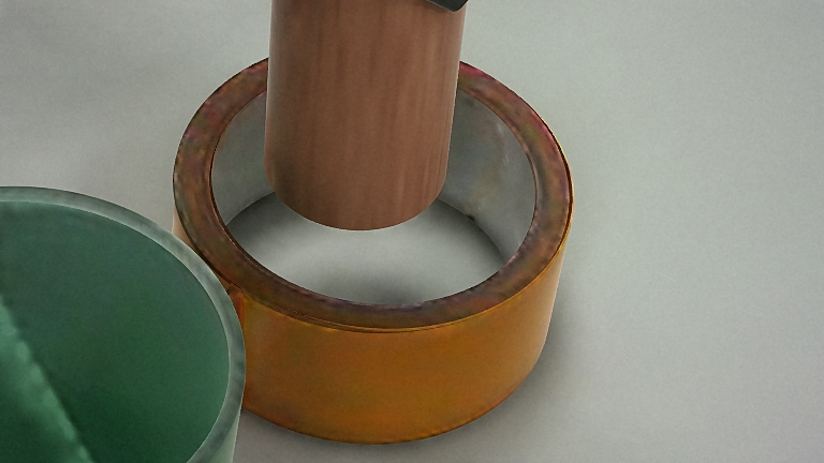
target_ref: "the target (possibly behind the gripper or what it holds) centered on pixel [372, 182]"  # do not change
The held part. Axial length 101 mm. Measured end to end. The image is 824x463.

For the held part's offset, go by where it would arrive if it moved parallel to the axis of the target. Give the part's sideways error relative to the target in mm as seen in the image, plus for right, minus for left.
-5 mm
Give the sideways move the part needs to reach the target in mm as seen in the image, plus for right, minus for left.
+5 mm
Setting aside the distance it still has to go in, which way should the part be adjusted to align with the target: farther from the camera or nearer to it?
Nearer
